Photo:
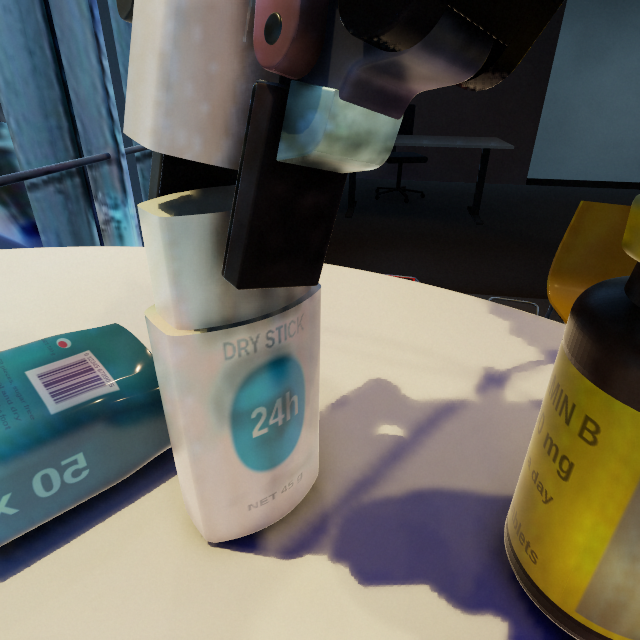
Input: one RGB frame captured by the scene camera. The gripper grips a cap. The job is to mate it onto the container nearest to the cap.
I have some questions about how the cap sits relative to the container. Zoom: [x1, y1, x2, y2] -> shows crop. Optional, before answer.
[30, 0, 370, 340]
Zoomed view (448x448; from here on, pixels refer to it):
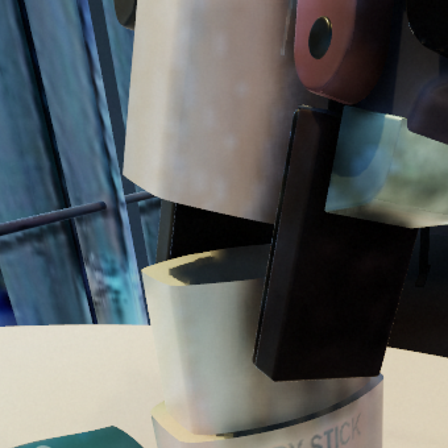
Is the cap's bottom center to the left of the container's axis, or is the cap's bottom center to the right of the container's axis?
Right
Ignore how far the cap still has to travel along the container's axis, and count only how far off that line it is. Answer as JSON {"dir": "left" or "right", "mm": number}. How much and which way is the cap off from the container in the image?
{"dir": "right", "mm": 2.0}
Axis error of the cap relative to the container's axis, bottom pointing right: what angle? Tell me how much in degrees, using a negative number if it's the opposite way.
-16
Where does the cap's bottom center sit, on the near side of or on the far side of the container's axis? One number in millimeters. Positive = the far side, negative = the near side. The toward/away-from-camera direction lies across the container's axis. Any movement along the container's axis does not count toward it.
0.5
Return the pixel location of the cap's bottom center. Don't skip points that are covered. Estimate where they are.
[271, 208]
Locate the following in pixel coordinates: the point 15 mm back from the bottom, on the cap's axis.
[289, 113]
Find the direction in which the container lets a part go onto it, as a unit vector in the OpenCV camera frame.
[-0.01, 0.88, 0.47]
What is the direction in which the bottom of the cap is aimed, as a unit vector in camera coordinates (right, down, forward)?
[-0.27, 0.86, 0.42]
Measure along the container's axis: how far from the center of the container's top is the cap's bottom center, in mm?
8.4 mm
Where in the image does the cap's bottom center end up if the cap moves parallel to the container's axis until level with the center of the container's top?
[275, 257]
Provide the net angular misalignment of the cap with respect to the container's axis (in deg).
16°
